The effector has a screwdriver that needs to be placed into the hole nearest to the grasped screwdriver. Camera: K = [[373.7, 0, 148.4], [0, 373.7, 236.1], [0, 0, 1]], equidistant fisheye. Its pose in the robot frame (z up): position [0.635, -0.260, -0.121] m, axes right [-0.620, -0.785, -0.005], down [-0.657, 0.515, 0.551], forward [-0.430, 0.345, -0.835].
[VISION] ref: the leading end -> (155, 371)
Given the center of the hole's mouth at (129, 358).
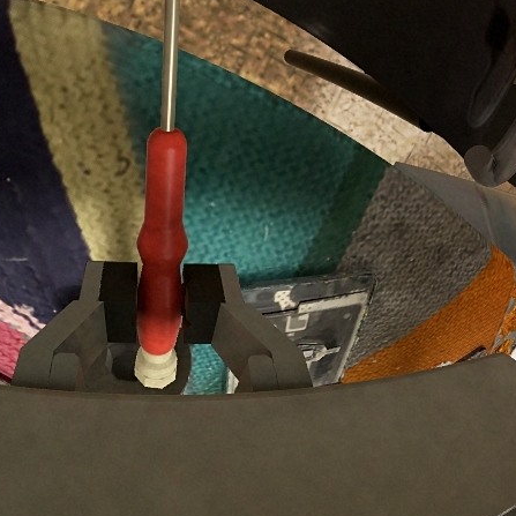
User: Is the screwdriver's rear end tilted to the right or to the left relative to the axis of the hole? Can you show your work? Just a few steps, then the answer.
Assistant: Leading end at (155, 371)
50 mm back along its center line: (161, 271)
If it were straight, that would be at (155, 327)
The difference has a component of 6.0 px to the right
At about 3.82 px/mm, that's 6.0 / 3.82 = 1.6 mm
Its rear end leans asin(1.6 / 50) = 2° that way, so its leading end points to the left
Answer: right
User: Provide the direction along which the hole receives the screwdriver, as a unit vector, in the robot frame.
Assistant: [-0.73, 0.56, -0.39]
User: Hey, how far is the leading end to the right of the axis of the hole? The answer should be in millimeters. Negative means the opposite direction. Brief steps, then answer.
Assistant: Leading end at (155, 371), hole at (129, 358)
Gap along the axis ≈ 4.9 mm
Pushed straight in, it lands at (155, 374)
Its miss has a component of 26.7 px to the right
Scale that way ≈ 2.59 px/mm
Offset = 26.7 / 2.59 = 10.3 mm
Answer: +10.3
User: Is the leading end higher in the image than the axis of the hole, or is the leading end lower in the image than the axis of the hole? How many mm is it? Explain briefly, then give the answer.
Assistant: Leading end at (155, 371), hole at (129, 358)
Gap along the axis ≈ 4.9 mm
Pushed straight in, it lands at (155, 374)
Its miss has a component of 15.5 px toward the bottom of the picture
Scale that way ≈ 2.47 px/mm
Offset = 15.5 / 2.47 = 6.3 mm
Answer: lower, 6.3 mm
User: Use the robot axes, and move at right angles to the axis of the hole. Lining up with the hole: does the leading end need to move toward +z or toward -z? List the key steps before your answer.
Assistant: Move to the right ≈ -10.3 mm, along [-0.61, -0.79, 0.00]
Move toward the bottom of the picture ≈ -6.3 mm, along [-0.31, 0.24, 0.92]
z: -10.3 × 0.0 + -6.3 × 0.92 = -5.8 mm
Answer: -z
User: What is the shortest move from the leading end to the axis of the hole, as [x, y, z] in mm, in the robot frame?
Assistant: [8.2, 6.7, -5.8]
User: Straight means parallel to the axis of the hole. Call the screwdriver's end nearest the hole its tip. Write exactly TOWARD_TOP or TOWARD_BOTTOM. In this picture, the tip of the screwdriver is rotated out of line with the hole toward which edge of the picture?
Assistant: TOWARD_BOTTOM
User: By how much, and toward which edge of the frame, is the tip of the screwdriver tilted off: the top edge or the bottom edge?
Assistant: 20° toward the bottom edge
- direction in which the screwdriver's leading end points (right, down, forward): [-0.02, 0.81, 0.59]
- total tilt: 21 degrees
